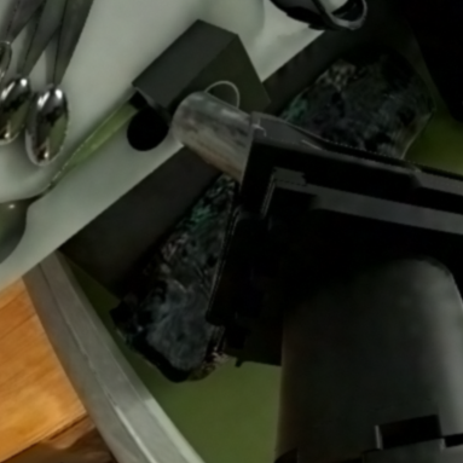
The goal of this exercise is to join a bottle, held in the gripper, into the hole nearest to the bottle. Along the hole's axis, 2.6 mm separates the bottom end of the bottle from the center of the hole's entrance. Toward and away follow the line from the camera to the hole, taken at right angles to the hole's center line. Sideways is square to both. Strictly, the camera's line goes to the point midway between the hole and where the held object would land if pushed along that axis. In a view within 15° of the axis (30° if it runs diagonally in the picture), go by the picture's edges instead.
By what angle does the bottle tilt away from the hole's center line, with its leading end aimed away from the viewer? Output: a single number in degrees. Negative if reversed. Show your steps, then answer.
Leading end at (193, 117)
30 mm back along its center line: (232, 140)
If it were straight, that would be at (227, 142)
The difference has a component of 3.3 px away from the viewer
At about 1.18 px/mm, that's 3.3 / 1.18 = 2.8 mm
Its back end leans asin(2.8 / 30) = 5° that way, so its leading end points toward the viewer
=> -5

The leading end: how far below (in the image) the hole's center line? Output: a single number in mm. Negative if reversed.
11.9

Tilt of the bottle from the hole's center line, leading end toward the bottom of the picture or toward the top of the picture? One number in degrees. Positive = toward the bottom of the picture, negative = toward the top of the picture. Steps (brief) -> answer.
Leading end at (193, 117)
30 mm back along its center line: (232, 140)
If it were straight, that would be at (227, 142)
The difference has a component of 3.5 px toward the top of the picture
At about 1.93 px/mm, that's 3.5 / 1.93 = 1.8 mm
Its back end leans asin(1.8 / 30) = 3° that way, so its leading end points toward the bottom of the picture
=> 3

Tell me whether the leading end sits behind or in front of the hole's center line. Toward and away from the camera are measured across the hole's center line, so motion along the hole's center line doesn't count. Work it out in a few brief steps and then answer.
Leading end at (193, 117), hole at (217, 108)
Gap along the axis ≈ 2.6 mm
Pushed straight in, it lands at (190, 115)
Its miss has a component of 17.9 px toward the viewer
Scale that way ≈ 1.17 px/mm
Offset = 17.9 / 1.17 = 15.3 mm
=> In front
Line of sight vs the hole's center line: 48°
